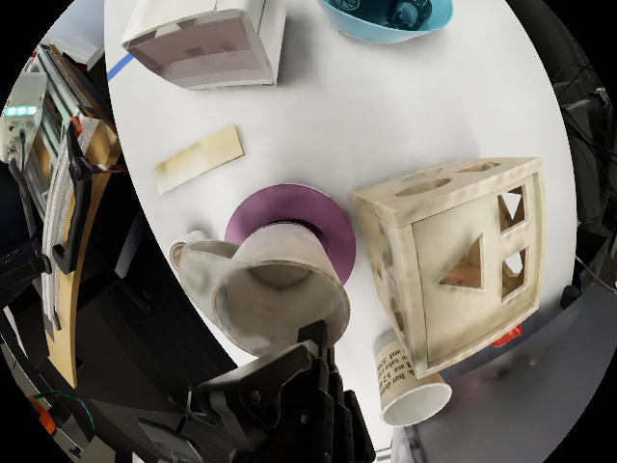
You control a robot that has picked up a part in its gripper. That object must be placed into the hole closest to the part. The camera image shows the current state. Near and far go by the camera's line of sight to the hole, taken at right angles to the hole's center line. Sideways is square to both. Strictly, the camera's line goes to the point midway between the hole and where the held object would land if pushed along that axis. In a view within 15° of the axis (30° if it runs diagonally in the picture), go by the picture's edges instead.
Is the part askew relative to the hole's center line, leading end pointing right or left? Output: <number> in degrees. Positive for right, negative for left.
-8
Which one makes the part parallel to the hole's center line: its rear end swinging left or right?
Left
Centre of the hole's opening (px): x=288, y=253
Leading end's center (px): x=280, y=256
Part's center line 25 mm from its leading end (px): x=280, y=266
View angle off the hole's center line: 20°
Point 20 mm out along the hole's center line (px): x=285, y=259
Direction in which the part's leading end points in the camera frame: [-0.12, -0.24, 0.96]
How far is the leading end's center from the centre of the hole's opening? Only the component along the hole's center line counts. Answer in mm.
Hard to tell from this far: about 0 to 24 mm. A closer look would help.
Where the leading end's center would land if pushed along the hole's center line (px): x=282, y=253
